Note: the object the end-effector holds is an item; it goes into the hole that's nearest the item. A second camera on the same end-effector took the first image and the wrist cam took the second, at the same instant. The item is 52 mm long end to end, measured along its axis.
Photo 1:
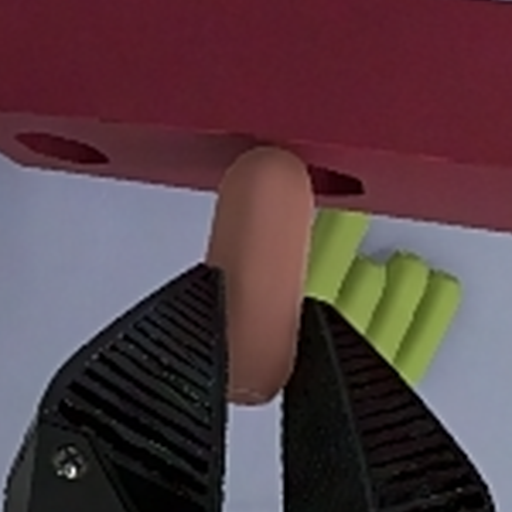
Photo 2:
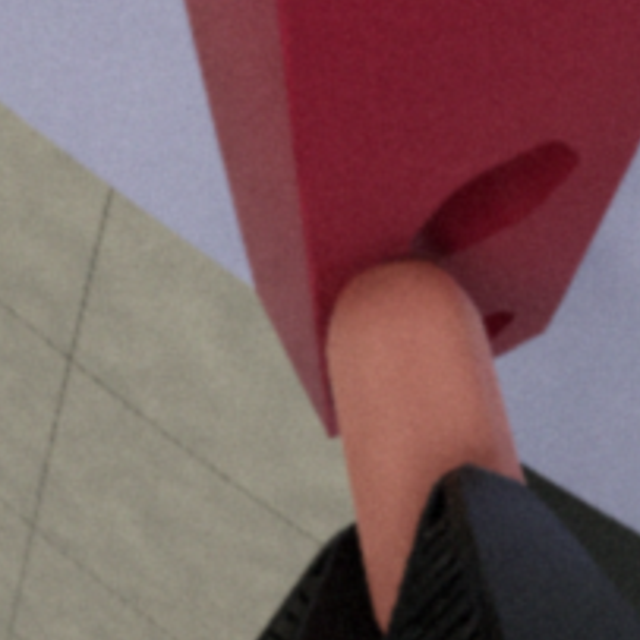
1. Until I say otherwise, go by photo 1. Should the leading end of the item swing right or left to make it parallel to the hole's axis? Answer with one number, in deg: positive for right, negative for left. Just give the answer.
2

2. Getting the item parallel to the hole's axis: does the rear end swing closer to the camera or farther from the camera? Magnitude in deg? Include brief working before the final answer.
If it were straight, the item would be seen about 74° from end-on
It's seen about 57° from end-on
Its rear end leans 74 - 57 = 17° closer to the camera, so its leading end points farther from the camera
Answer: Farther, 17°

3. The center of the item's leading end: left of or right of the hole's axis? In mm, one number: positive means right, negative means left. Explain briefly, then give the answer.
Leading end at [272, 163], hole at [311, 180]
Gap along the axis ≈ 1.8 mm
Pushed straight in, it lands at [274, 155]
Its miss has a component of 41.2 px left
Scale that way ≈ 4.42 px/mm
Offset = 41.2 / 4.42 = 9.3 mm
Answer: -9.3

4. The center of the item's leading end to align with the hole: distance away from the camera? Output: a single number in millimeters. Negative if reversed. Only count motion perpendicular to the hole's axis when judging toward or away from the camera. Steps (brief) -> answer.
Photo 1: leading end at [272, 163], hole at [311, 180]
Photo 2: leading end at [392, 282], hole at [497, 202]
Let g be the gap along the axis, d the offset away from photo 1's camera, and s the offset to the right in photo 1
s ≈ -9.3 mm
In photo 1 it looks -2.2 mm out along the axis: 0.97 g + 0.26 d + 0.01 s = -2.2
In photo 2 it looks -17.5 mm across the axis (right is positive): 0.85 d + 0.52 s = -17.5
Solving: g = 1.8 mm, d = -14.9 mm
Answer: 14.9

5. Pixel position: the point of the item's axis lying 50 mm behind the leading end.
[237, 385]

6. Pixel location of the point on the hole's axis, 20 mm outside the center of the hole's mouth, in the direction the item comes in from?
[296, 263]

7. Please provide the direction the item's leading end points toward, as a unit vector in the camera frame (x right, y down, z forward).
[0.13, -0.85, 0.50]

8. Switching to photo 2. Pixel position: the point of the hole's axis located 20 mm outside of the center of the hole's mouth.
[574, 326]

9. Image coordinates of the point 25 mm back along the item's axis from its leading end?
[431, 456]

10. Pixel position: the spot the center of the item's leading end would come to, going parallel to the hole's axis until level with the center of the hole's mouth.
[386, 271]
